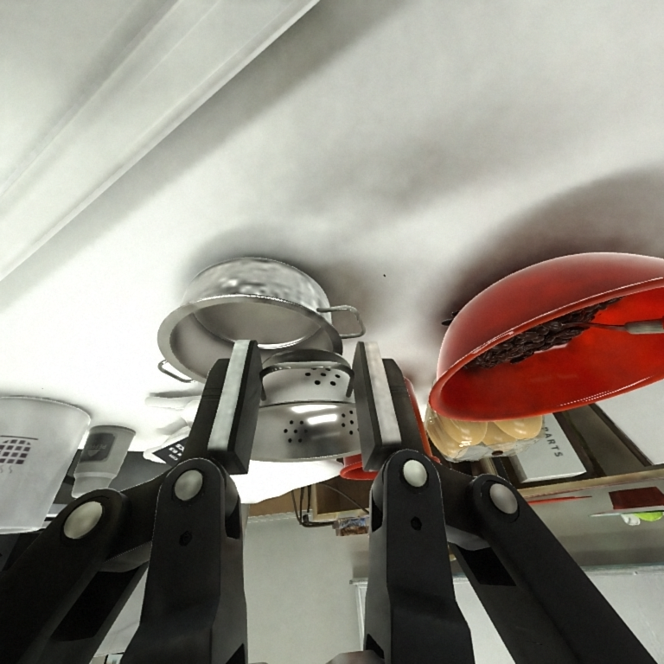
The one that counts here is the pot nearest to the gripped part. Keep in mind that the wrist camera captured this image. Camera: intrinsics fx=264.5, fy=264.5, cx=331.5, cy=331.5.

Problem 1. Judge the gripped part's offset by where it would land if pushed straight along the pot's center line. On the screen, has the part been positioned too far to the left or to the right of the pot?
It has been positioned too far to the right.

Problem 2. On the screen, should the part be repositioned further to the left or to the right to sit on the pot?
It should be repositioned further to the left.

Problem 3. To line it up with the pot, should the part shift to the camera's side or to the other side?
the camera's side
